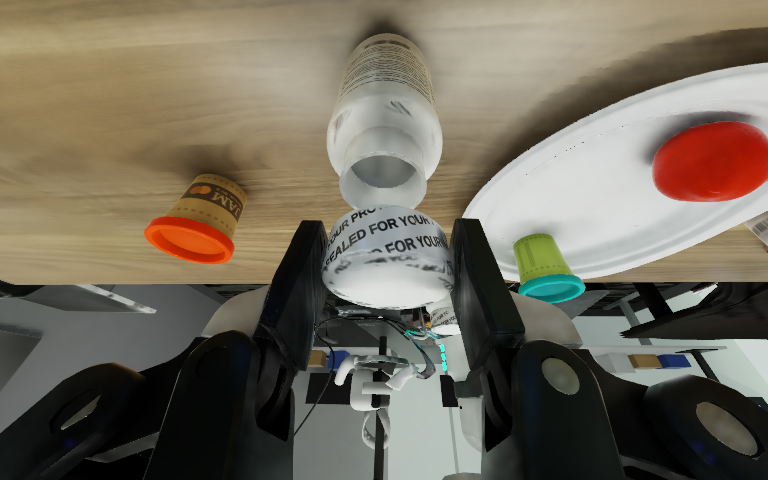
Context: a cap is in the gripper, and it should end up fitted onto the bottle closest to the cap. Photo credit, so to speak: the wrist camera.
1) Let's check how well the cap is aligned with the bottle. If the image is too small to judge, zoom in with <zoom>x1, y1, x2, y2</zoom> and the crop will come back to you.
<zoom>230, 100, 470, 340</zoom>
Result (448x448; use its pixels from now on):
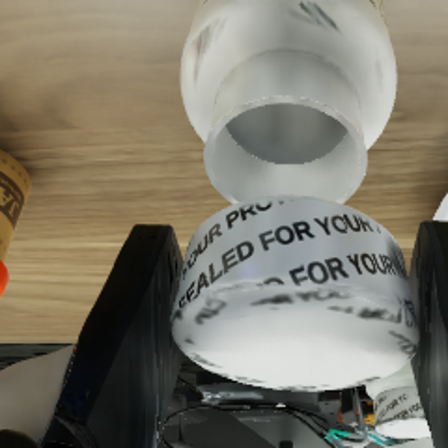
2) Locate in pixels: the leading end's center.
(295, 264)
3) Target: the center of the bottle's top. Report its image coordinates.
(285, 167)
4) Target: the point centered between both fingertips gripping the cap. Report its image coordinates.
(296, 263)
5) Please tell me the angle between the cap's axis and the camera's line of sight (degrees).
54
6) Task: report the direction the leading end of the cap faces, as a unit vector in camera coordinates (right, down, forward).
[0.04, -0.81, 0.59]
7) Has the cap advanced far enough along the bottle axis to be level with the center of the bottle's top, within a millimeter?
No
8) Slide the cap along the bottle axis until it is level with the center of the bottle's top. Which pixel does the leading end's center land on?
(295, 193)
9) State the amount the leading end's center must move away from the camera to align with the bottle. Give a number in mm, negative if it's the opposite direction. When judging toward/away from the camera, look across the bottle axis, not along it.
-7.0
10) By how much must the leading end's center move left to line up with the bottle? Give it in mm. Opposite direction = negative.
2.2
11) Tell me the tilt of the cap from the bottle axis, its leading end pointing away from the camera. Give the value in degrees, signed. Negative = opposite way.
1
